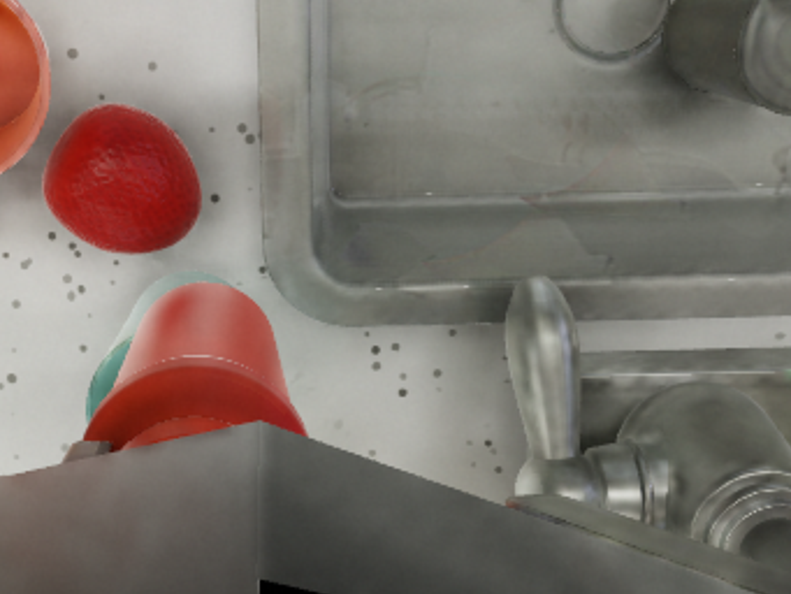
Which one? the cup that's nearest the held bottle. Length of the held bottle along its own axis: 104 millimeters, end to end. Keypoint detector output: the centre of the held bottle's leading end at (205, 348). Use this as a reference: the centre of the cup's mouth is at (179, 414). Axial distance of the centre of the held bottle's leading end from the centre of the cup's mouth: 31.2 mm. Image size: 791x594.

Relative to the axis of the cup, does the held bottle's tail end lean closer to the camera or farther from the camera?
closer

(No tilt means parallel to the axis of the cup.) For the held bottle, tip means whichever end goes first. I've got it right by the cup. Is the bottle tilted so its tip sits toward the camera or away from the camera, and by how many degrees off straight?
Tip away from the camera, 4.4°

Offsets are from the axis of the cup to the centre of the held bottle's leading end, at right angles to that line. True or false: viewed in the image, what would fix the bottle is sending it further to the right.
False

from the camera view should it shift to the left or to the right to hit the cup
to the left

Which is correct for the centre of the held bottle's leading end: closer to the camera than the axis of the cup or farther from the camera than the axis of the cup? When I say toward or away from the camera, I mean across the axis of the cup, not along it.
closer

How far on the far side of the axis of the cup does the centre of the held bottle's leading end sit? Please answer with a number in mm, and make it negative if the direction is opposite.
-30

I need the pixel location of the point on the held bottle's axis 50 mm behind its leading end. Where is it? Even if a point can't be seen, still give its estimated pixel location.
(199, 428)

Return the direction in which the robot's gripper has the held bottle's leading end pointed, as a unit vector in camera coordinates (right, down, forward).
[-0.01, -0.20, 0.98]

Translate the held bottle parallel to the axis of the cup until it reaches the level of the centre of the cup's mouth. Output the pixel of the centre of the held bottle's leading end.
(209, 304)
